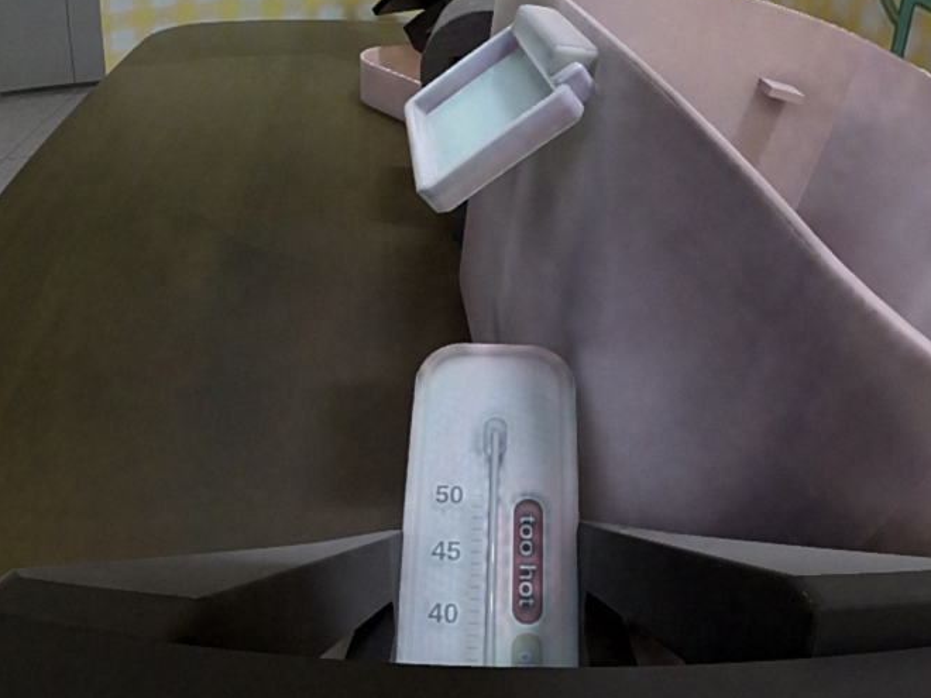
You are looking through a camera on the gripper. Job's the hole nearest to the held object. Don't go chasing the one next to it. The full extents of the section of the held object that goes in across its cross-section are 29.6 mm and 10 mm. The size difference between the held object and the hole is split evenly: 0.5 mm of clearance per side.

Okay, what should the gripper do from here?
Tilt the held object's tail end 16° closer to the camera, pivoting on its leading end. Turn it 7° clockwise, as seen from its tail end. Move the held object 6 mm left and 9 mm closer to the camera. Then push it straight in.
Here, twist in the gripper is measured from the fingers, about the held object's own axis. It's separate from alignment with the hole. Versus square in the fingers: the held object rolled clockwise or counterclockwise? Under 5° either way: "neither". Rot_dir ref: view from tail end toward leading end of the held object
neither
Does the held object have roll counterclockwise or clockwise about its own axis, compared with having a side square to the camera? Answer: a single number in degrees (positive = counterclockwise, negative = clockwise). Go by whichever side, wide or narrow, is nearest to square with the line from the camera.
0
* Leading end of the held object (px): (496, 355)
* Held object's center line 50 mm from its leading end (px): (488, 611)
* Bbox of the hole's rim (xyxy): [445, 55, 530, 92]
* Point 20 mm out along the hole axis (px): (486, 89)
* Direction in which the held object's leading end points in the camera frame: [0.01, -0.91, 0.42]
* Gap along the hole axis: 155 mm
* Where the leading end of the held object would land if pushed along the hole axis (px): (503, 94)
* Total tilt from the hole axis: 16°
